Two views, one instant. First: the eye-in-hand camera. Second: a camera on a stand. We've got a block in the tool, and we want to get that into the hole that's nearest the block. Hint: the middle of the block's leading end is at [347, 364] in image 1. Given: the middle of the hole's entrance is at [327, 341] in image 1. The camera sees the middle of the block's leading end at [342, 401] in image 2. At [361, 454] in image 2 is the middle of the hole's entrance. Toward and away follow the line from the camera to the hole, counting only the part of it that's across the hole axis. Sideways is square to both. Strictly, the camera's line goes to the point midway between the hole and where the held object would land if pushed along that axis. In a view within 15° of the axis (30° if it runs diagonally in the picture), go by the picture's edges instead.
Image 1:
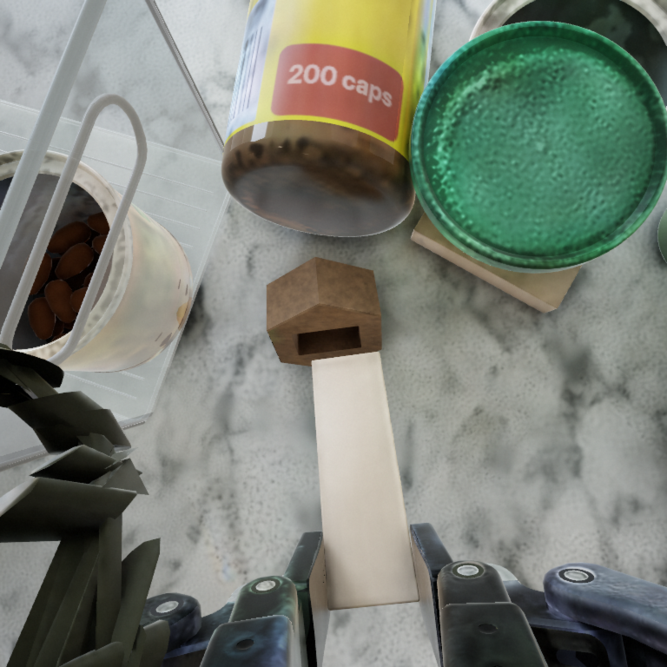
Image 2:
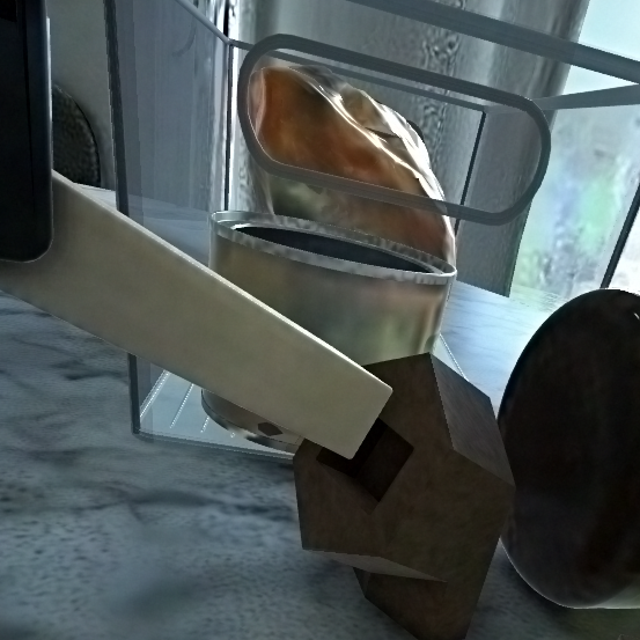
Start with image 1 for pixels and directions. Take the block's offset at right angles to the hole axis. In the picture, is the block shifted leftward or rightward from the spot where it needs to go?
It's shifted rightward.
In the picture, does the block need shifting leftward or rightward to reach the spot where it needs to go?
It needs shifting leftward.
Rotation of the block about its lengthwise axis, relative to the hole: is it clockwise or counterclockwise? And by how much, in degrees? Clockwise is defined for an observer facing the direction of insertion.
counterclockwise, 1 degree
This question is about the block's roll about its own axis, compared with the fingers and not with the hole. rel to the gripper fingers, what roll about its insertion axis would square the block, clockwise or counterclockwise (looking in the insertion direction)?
clockwise
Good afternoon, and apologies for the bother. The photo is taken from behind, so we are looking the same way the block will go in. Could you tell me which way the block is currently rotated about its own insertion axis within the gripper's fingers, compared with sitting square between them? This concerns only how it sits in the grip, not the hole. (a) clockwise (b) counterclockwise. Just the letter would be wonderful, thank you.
b
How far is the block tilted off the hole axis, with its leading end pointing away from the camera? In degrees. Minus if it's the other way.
-1
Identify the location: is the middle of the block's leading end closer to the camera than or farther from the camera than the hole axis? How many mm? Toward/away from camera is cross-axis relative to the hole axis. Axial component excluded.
closer, 8.8 mm
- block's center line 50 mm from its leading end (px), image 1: [363, 508]
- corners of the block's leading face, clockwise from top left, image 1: [311, 359], [379, 350], [380, 368], [317, 377]
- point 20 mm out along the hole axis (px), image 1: [331, 385]
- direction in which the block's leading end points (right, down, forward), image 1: [-0.09, -0.85, 0.53]
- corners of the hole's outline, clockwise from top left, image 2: [353, 397], [415, 447], [369, 516], [315, 459]
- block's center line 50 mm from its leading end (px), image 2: [74, 250]
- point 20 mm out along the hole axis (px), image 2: [289, 417]
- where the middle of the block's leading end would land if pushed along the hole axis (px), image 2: [398, 434]
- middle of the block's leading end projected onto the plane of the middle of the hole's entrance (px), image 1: [342, 327]
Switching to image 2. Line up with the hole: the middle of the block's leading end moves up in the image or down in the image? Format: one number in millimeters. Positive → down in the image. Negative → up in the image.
7.5
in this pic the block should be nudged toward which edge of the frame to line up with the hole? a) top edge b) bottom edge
b
